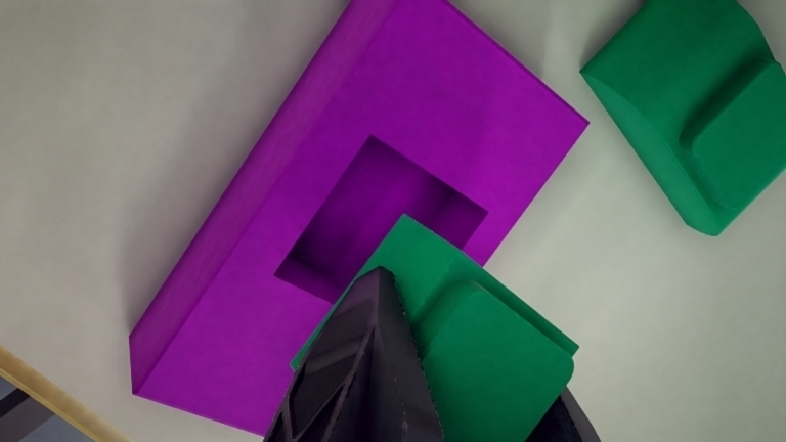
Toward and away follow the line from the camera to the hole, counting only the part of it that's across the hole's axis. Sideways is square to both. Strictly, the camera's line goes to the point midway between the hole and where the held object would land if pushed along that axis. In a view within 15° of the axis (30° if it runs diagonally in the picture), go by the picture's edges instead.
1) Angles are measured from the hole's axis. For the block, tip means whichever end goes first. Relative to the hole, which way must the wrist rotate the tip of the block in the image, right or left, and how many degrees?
Right, 6 degrees

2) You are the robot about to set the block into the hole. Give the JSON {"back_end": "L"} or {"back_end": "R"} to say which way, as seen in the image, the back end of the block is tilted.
{"back_end": "R"}

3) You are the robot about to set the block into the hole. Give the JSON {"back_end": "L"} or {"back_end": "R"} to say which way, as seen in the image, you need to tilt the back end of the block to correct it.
{"back_end": "L"}

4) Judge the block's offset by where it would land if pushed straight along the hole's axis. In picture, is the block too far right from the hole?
No

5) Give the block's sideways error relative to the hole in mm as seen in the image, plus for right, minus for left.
-6.2 mm

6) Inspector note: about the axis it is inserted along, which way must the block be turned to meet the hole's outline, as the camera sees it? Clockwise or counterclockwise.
counterclockwise

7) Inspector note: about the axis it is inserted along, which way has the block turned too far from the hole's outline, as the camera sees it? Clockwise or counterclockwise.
clockwise

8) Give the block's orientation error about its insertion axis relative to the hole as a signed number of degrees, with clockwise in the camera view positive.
6°

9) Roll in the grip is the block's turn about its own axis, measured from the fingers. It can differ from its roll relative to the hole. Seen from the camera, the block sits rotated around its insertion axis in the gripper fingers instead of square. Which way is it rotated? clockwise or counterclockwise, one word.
clockwise

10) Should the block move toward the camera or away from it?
toward

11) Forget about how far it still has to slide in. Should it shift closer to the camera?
Yes

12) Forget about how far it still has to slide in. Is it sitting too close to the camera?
No

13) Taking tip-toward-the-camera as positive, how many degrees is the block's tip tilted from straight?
-4 degrees
